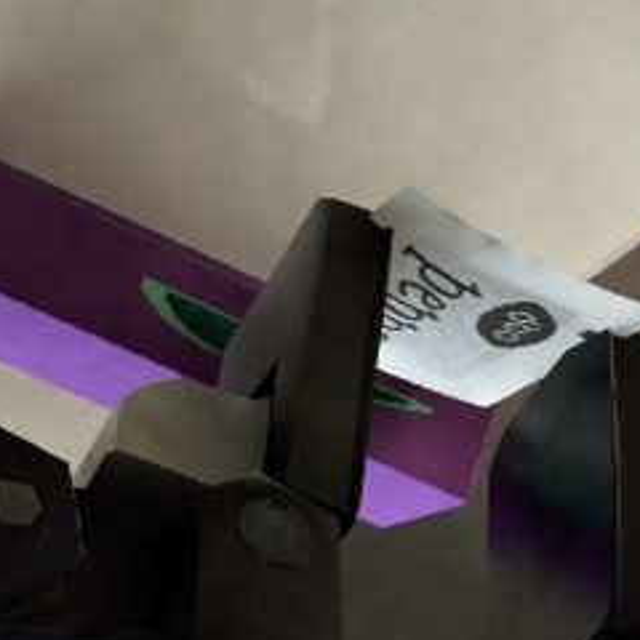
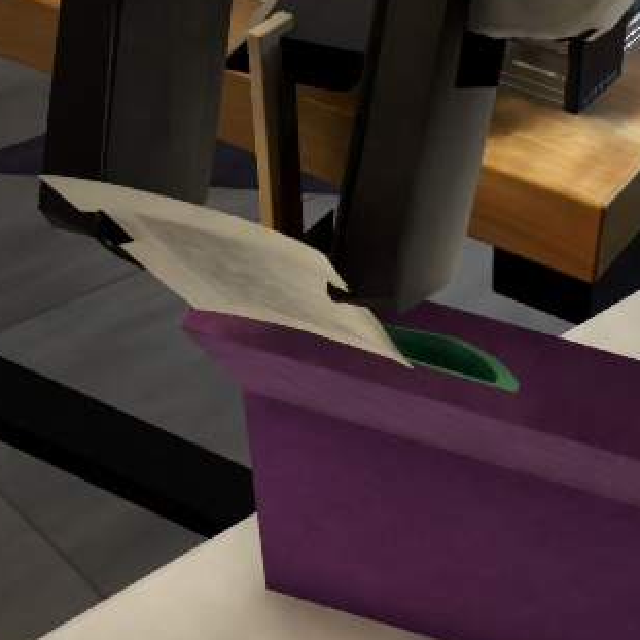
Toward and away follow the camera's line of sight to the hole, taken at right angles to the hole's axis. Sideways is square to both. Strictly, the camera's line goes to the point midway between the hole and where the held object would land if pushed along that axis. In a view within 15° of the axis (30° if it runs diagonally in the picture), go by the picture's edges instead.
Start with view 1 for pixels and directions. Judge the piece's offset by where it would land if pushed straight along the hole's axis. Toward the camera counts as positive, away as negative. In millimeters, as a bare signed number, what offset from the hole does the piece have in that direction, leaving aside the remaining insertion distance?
-7.6

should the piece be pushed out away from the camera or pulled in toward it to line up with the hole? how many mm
pulled in toward the camera, 7.6 mm

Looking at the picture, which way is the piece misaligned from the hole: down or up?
Down

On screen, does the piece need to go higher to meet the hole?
Yes

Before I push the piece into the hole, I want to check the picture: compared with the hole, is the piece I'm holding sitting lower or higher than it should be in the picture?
lower

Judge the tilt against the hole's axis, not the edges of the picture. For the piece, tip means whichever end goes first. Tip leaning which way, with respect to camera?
Toward the camera.

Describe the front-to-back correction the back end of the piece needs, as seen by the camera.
Leaning toward the camera

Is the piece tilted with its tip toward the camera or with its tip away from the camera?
It's tilted 2.6° with its tip toward the camera.

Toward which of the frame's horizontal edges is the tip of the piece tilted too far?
Toward the bottom edge

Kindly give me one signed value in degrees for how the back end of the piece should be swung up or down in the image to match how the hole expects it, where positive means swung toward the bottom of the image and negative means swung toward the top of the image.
+2.3°

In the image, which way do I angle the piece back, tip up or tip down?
Tip up
